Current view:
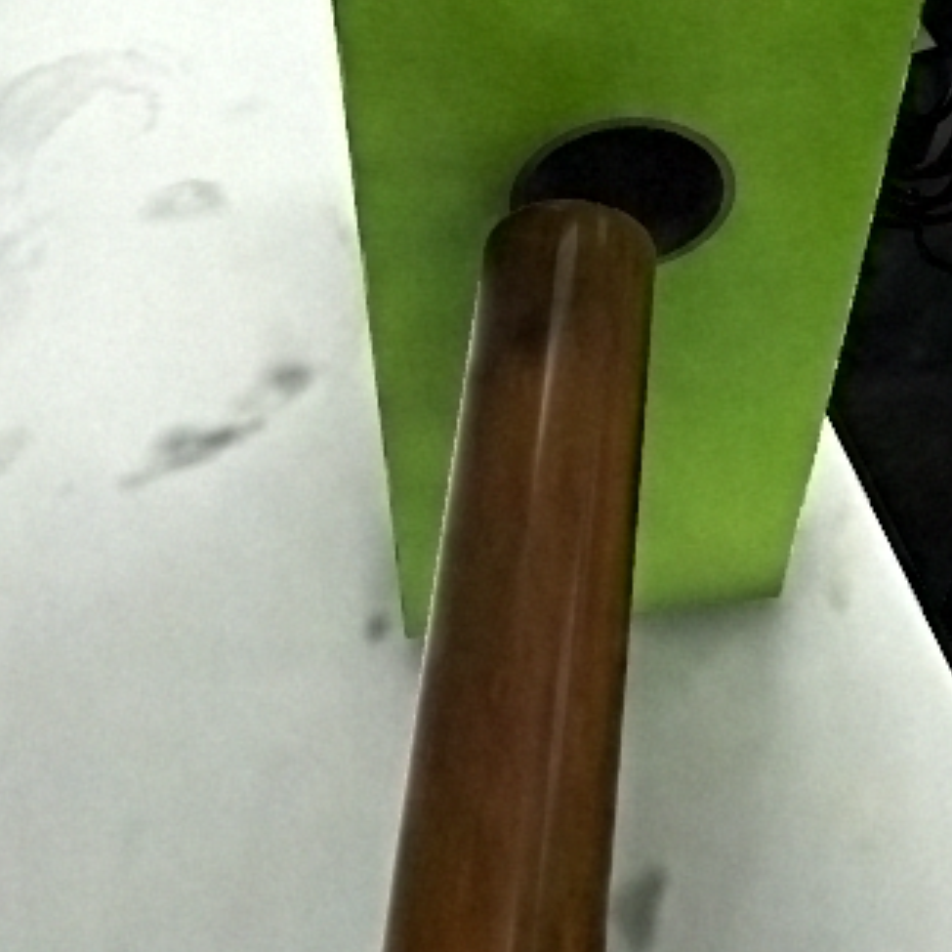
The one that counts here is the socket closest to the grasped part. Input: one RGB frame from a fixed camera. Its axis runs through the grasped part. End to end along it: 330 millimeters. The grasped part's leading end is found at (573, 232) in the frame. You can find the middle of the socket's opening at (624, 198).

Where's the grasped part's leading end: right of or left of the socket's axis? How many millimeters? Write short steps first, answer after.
Leading end at (573, 232), socket at (624, 198)
Gap along the axis ≈ 4.4 mm
Pushed straight in, it lands at (572, 195)
Its miss has a component of 52.0 px left
Scale that way ≈ 10.31 px/mm
Offset = 52.0 / 10.31 = 5.0 mm
So: left, 5.0 mm
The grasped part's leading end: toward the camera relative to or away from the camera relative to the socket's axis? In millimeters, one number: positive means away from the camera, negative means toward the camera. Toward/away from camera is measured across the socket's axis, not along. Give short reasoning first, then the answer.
Leading end at (573, 232), socket at (624, 198)
Gap along the axis ≈ 4.4 mm
Pushed straight in, it lands at (572, 195)
Its miss has a component of 7.2 px toward the camera
Scale that way ≈ 6.64 px/mm
Offset = 7.2 / 6.64 = 1.1 mm
So: -1.1
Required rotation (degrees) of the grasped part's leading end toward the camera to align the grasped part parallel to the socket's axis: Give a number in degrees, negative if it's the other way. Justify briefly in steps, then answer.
If it were straight, the grasped part would be seen about 51° from end-on
It's seen about 61° from end-on
Its tail end leans 61 - 51 = 10° away from the camera, so its leading end points toward the camera
So: -10
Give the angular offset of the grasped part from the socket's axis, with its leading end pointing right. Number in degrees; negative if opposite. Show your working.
Leading end at (573, 232)
30 mm back along its center line: (536, 567)
If it were straight, that would be at (581, 539)
The difference has a component of 48.2 px left
At about 12.98 px/mm, that's 48.2 / 12.98 = 3.7 mm
Its tail end leans asin(3.7 / 30) = 7° that way, so its leading end points right
So: 7
